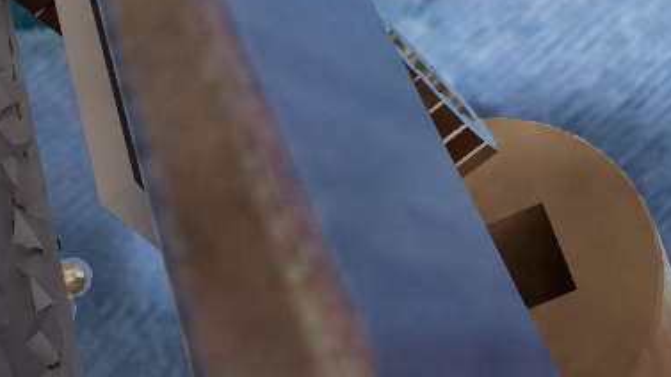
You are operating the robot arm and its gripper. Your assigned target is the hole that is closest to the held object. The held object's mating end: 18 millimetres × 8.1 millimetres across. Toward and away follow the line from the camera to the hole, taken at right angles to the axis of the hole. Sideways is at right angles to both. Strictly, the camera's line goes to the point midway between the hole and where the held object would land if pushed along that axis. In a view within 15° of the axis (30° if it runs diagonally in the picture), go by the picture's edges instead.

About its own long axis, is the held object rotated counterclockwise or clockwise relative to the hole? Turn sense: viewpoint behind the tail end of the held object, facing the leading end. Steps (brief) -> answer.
Across its leading end, its midline runs from [348, 253] to [496, 141]
Matched to the hole, that would run from [346, 244] to [499, 149]
So it's rolled about 7° counterclockwise
Answer: counterclockwise

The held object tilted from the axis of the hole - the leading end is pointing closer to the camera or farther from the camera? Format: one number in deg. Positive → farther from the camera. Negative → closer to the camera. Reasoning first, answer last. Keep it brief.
Leading end at [422, 197]
10 mm back along its center line: [363, 145]
If it were straight, that would be at [390, 142]
The difference has a component of 14.1 px farther from the camera
At about 8.81 px/mm, that's 14.1 / 8.81 = 1.6 mm
Its tail end leans asin(1.6 / 10) = 9° that way, so its leading end points closer to the camera
Answer: -9

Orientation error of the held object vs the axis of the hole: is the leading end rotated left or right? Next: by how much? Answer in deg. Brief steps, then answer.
Leading end at [422, 197]
10 mm back along its center line: [363, 145]
If it were straight, that would be at [390, 142]
The difference has a component of 24.5 px left
At about 10.97 px/mm, that's 24.5 / 10.97 = 2.2 mm
Its tail end leans asin(2.2 / 10) = 13° that way, so its leading end points right
Answer: right, 13 degrees

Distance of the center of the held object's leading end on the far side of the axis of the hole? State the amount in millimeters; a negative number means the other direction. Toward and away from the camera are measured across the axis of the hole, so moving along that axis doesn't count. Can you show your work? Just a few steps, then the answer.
Leading end at [422, 197], hole at [467, 282]
Gap along the axis ≈ 21.2 mm
Pushed straight in, it lands at [479, 297]
Its miss has a component of 18.7 px closer to the camera
Scale that way ≈ 8.37 px/mm
Offset = 18.7 / 8.37 = 2.2 mm
Answer: -2.2

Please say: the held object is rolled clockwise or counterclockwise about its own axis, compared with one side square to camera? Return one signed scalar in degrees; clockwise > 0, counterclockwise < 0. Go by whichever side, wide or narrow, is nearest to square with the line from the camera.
17

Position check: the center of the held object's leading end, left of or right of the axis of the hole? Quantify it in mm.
right, 0.3 mm
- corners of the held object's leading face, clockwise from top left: [342, 236], [487, 126], [504, 157], [355, 270]
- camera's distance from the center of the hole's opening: 16.7 cm
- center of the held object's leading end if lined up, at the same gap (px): [409, 182]
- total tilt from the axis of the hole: 16 degrees
